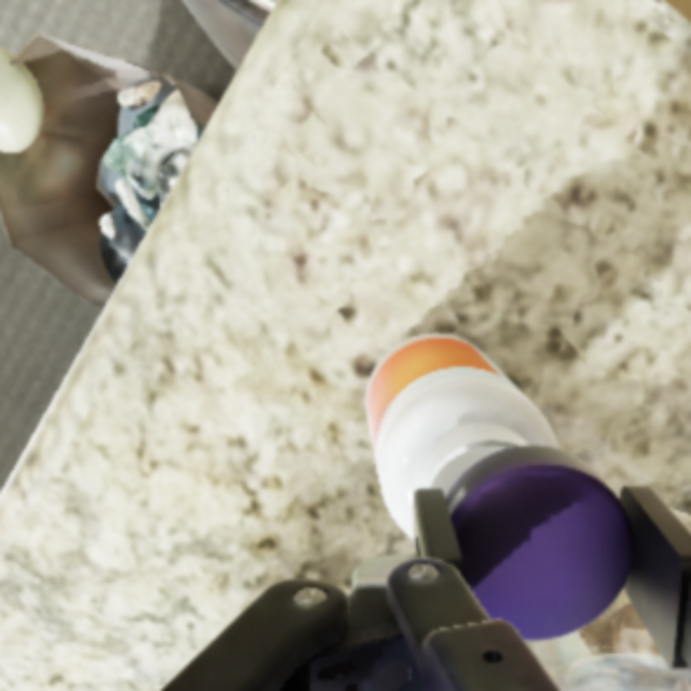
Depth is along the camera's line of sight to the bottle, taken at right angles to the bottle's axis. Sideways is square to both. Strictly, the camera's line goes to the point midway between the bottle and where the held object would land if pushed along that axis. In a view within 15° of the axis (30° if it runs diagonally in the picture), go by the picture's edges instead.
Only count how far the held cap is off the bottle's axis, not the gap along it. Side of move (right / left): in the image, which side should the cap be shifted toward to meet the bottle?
Left
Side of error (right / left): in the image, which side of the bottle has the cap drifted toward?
Right
